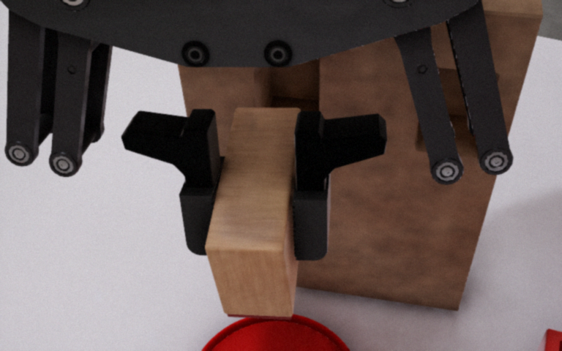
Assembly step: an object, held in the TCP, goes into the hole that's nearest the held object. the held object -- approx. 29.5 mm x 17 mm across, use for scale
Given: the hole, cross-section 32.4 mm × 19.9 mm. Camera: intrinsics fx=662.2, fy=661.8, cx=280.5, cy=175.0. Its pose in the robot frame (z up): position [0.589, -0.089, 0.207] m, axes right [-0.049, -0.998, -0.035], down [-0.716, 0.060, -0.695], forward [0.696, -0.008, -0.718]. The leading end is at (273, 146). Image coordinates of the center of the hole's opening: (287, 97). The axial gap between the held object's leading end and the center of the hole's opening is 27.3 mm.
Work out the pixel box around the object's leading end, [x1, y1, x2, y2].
[235, 106, 307, 183]
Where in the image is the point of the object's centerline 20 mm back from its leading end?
(264, 203)
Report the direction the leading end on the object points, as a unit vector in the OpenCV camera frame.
[0.10, -0.74, 0.66]
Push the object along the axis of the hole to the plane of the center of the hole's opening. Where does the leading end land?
(292, 85)
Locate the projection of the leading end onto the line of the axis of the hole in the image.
(267, 159)
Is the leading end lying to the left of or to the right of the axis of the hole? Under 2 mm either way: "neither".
neither
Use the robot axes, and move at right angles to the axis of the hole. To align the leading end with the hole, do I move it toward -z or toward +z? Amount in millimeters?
5.0 mm -z
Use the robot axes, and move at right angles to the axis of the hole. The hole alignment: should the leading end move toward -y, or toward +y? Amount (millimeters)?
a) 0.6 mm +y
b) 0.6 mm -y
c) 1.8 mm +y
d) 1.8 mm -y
c
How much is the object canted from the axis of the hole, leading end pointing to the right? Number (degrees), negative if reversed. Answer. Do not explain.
-6
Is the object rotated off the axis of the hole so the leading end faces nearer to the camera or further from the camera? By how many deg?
1° nearer
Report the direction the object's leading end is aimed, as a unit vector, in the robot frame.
[0.99, -0.15, 0.04]
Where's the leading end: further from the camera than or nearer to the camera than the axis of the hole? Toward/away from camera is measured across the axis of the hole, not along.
Nearer
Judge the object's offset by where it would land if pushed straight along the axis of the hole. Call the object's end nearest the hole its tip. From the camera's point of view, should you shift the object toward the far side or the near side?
The far side
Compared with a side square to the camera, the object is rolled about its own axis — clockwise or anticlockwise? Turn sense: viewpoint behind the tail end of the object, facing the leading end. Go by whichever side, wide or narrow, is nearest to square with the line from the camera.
Anticlockwise
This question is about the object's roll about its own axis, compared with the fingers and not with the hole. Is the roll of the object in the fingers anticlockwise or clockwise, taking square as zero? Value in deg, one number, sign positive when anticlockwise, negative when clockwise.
1
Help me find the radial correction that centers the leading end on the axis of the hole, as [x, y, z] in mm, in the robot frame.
[0.5, 1.8, -5.0]
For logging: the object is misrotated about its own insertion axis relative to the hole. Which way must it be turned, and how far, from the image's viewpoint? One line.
clockwise 3 degrees
